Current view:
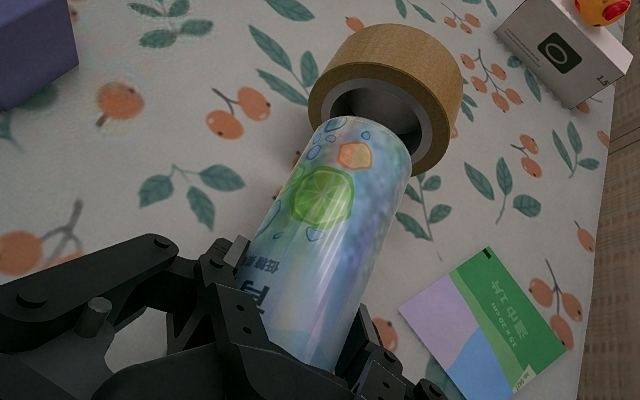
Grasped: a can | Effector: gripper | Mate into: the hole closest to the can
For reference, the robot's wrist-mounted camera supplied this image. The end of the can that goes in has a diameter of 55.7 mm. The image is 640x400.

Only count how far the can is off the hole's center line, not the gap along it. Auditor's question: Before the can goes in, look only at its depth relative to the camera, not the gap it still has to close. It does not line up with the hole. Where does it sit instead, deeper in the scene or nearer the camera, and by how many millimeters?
Nearer the camera, 9 mm
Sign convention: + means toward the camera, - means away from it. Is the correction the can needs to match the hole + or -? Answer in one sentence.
The correction is -.
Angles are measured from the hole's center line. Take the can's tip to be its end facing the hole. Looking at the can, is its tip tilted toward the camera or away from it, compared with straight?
toward
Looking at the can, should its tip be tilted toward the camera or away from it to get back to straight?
away
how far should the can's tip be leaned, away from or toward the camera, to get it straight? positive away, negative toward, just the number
+6°
